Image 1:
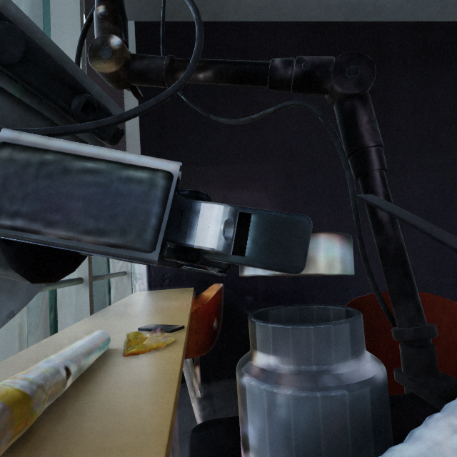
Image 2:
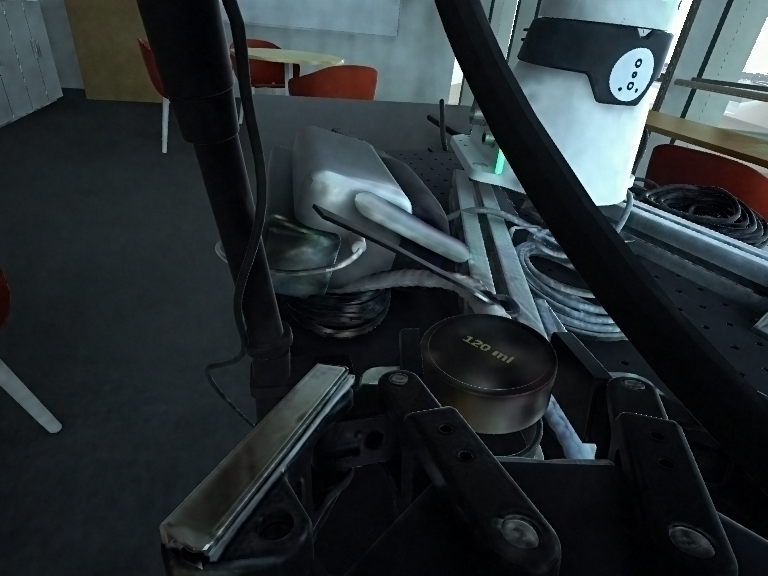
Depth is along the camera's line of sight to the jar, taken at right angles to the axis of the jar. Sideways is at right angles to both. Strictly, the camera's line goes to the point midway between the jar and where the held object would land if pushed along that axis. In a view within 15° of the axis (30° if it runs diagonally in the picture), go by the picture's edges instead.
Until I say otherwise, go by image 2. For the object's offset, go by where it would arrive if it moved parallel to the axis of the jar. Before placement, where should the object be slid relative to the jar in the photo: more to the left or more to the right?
It should be slid more to the right.
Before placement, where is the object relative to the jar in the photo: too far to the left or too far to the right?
It's too far to the left.
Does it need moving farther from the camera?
Yes.
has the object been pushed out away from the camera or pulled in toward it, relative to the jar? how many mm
pulled in toward the camera, 3.3 mm
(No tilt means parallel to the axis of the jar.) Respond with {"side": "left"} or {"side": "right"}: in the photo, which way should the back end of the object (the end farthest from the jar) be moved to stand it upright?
{"side": "right"}
